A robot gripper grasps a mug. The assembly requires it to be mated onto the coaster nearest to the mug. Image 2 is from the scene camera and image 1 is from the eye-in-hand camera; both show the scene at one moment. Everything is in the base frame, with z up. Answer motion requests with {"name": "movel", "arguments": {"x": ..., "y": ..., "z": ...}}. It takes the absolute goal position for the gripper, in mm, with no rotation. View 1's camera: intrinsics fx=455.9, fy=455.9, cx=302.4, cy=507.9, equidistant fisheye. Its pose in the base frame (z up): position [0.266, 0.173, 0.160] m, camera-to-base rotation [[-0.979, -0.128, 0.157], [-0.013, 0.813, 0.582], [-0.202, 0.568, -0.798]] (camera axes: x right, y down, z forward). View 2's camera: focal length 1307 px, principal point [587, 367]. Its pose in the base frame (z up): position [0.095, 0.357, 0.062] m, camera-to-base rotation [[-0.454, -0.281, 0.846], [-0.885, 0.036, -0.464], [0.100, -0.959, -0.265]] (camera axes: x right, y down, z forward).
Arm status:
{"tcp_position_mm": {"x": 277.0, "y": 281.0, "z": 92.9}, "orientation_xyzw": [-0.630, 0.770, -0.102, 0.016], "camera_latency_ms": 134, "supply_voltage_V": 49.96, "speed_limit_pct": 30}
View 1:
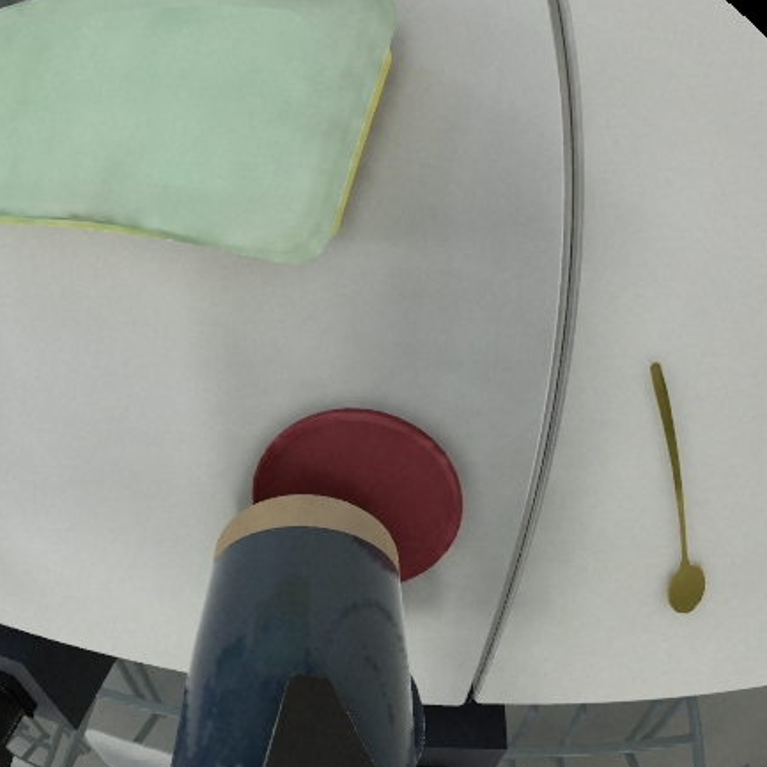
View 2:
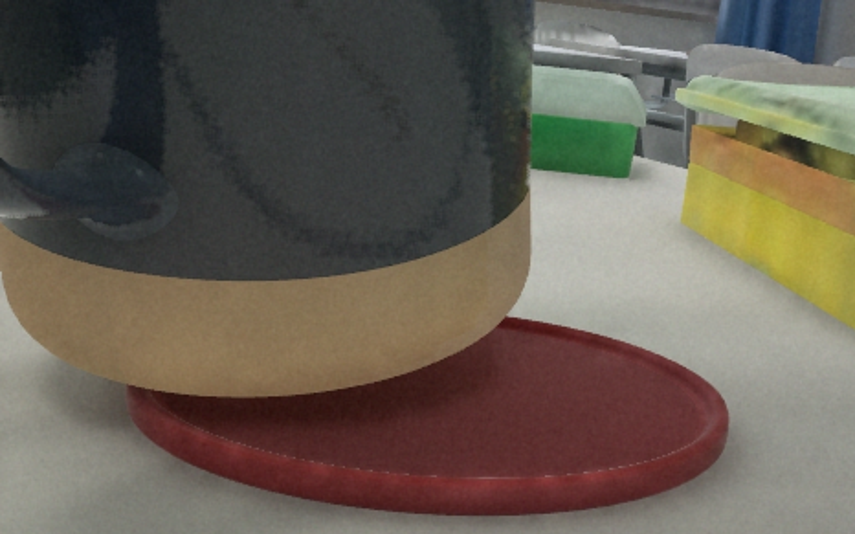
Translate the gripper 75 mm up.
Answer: {"name": "movel", "arguments": {"x": 277.0, "y": 281.0, "z": 167.9}}

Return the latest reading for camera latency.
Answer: 134 ms

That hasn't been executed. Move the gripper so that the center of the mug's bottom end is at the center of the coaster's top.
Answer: {"name": "movel", "arguments": {"x": 258.6, "y": 261.2, "z": 83.6}}
